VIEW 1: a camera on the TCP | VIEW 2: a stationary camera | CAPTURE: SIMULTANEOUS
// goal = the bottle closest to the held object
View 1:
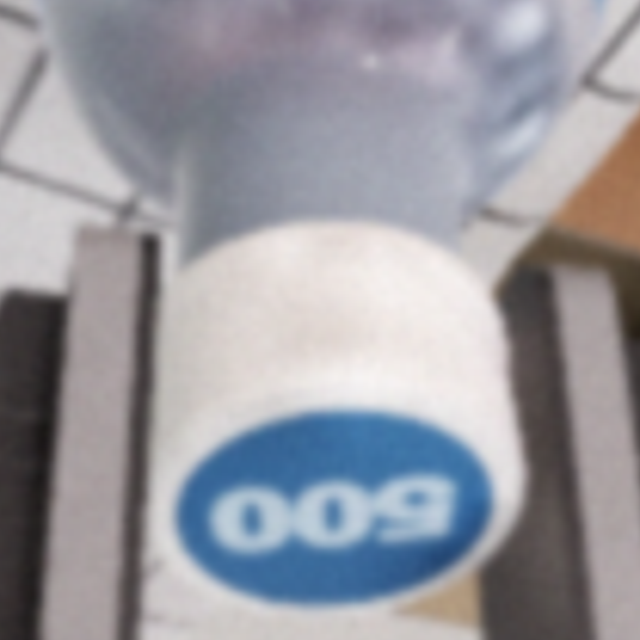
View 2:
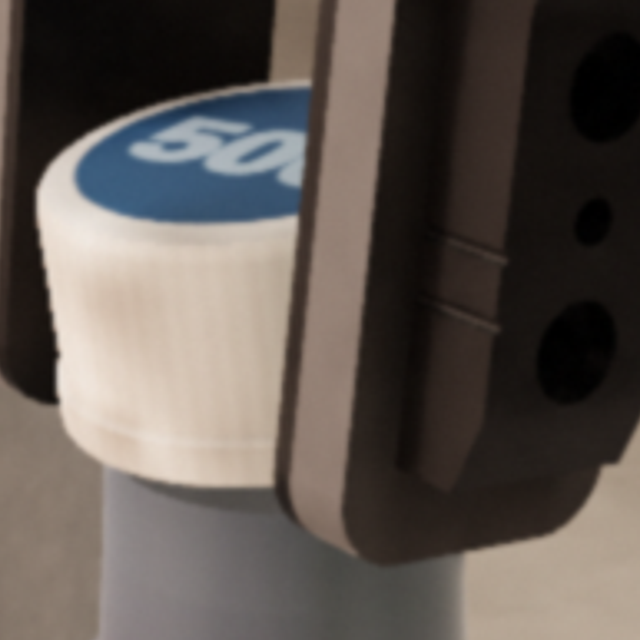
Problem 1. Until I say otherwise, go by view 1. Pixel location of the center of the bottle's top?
(318, 320)
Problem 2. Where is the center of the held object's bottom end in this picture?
(319, 357)
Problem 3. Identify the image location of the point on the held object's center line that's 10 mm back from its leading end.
(328, 446)
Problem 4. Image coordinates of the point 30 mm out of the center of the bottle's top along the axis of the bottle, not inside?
(317, 628)
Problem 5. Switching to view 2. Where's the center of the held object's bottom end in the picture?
(287, 384)
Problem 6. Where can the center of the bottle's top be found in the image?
(283, 435)
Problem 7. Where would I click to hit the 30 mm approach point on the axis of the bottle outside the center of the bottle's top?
(287, 14)
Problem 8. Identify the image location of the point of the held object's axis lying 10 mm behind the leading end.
(270, 250)
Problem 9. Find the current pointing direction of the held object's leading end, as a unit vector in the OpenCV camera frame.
[0.15, 0.90, 0.40]
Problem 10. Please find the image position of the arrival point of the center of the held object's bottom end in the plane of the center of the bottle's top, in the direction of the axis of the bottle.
(286, 433)
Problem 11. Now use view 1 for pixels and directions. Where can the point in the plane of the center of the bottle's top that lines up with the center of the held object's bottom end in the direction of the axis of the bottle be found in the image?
(319, 323)
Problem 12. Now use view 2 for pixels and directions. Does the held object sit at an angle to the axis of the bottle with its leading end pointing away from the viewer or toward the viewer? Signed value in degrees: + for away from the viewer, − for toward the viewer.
2
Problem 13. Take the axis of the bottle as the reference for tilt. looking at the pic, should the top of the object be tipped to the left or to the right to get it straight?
right
